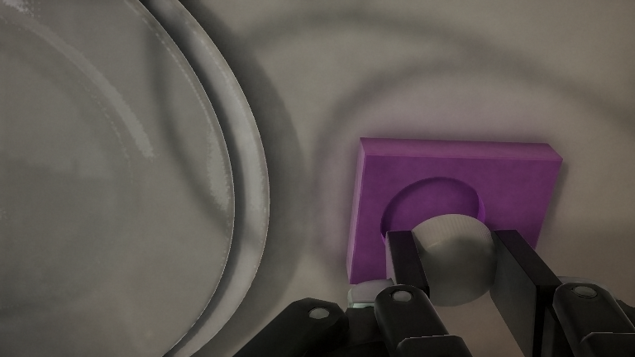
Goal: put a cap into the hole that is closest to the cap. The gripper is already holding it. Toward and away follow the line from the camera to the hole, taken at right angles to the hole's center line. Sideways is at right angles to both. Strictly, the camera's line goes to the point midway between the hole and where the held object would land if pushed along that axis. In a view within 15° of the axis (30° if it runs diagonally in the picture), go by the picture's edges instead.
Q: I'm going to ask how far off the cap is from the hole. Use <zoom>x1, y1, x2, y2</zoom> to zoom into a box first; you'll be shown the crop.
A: <zoom>340, 120, 530, 310</zoom>
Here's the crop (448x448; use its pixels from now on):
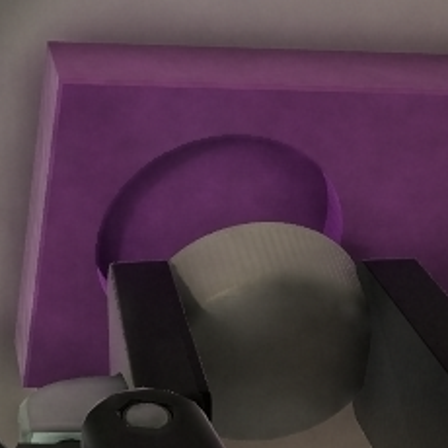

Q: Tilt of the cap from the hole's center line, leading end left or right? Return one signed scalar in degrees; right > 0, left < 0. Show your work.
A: Leading end at (249, 311)
10 mm back along its center line: (269, 364)
If it were straight, that would be at (271, 360)
The difference has a component of 4.0 px left
At about 8.3 px/mm, that's 4.0 / 8.3 = 0.5 mm
Its tail end leans asin(0.5 / 10) = 3° that way, so its leading end points right
Answer: 3

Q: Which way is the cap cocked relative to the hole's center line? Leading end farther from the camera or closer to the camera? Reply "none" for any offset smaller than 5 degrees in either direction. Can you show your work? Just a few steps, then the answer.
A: If it were straight, the cap would be seen about 40° from end-on
It's seen about 42° from end-on
Its tail end leans 42 - 40 = 2° farther from the camera, so its leading end points closer to the camera
Answer: none

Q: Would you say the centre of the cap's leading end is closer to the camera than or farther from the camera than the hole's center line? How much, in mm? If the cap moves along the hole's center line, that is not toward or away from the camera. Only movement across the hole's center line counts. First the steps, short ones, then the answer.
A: Leading end at (249, 311), hole at (219, 243)
Gap along the axis ≈ 13.2 mm
Pushed straight in, it lands at (224, 254)
Its miss has a component of 11.7 px farther from the camera
Scale that way ≈ 5.93 px/mm
Offset = 11.7 / 5.93 = 2.0 mm
Answer: 2.0 mm farther

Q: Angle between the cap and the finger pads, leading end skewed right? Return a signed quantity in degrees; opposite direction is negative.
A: -3

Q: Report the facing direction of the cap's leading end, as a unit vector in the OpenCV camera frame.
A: [-0.04, -0.53, 0.84]

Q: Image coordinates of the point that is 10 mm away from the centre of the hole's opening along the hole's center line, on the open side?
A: (237, 286)

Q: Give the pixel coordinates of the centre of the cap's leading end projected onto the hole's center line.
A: (244, 300)
